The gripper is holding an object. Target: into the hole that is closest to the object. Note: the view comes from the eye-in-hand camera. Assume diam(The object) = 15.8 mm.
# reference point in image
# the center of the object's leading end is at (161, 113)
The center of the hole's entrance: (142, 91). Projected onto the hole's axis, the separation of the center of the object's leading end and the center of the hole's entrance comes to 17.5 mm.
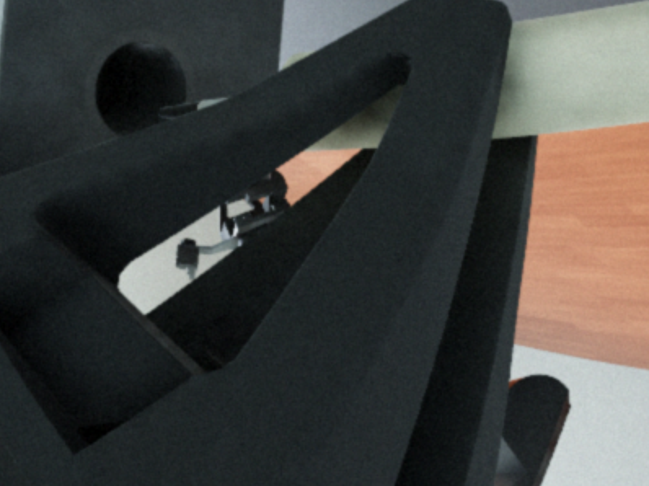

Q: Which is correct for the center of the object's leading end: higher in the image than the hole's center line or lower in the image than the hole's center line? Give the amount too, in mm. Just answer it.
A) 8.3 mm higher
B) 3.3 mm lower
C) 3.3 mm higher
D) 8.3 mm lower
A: B
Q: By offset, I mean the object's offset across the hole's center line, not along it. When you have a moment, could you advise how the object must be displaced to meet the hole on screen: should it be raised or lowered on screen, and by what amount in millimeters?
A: Raised, 3.3 mm
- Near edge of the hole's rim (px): (96, 80)
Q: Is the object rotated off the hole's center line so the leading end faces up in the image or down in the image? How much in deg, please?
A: Down, 12.5°
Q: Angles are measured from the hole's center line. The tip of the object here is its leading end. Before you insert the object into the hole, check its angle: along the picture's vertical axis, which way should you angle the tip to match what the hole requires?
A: Up
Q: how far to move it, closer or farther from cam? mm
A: farther, 3.4 mm
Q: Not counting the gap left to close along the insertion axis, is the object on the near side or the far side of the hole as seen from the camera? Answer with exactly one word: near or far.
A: near
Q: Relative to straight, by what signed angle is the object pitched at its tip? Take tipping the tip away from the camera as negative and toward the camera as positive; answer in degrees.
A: +19.1°
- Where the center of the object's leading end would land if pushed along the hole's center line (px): (124, 103)
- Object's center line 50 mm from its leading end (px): (415, 91)
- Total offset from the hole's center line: 4.8 mm
